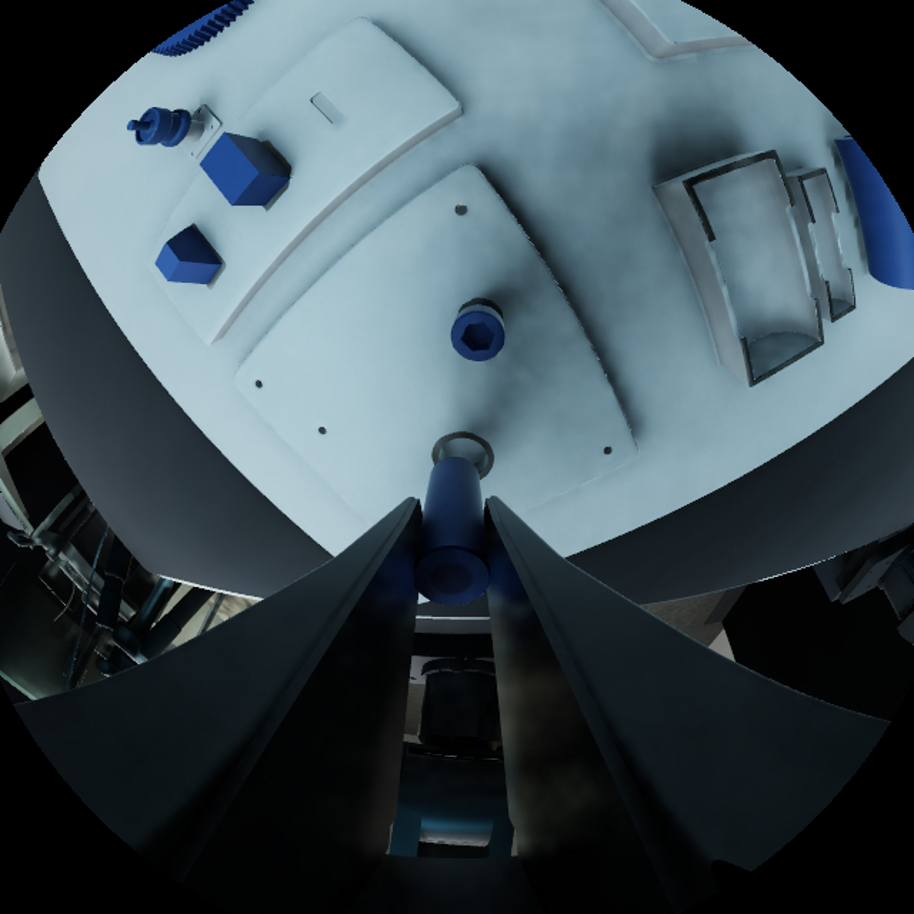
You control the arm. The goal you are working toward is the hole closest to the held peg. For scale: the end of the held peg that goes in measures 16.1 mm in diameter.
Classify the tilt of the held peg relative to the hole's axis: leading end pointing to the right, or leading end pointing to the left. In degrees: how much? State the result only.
Left, 3°

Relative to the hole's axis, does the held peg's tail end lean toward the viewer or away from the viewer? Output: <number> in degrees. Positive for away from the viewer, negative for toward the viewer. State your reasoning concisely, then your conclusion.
Leading end at [454, 479]
30 mm back along its center line: [453, 528]
If it were straight, that would be at [443, 551]
The difference has a component of 20.9 px toward the viewer
At about 2.53 px/mm, that's 20.9 / 2.53 = 8.3 mm
Its tail end leans asin(8.3 / 30) = 16° that way, so its leading end points away from the viewer
Answer: -16

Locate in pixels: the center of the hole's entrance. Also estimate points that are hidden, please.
[463, 458]

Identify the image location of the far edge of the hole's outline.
[460, 477]

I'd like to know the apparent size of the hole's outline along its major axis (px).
49 px

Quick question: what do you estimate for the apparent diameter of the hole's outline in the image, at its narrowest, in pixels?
39 px

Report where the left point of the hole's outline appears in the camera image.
[439, 455]

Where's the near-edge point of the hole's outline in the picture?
[466, 438]

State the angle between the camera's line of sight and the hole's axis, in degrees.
36°

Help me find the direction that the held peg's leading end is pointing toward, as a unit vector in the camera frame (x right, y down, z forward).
[0.00, -0.34, 0.94]

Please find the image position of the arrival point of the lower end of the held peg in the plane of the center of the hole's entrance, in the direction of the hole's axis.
[457, 457]

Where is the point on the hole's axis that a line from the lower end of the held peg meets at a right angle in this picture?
[460, 480]
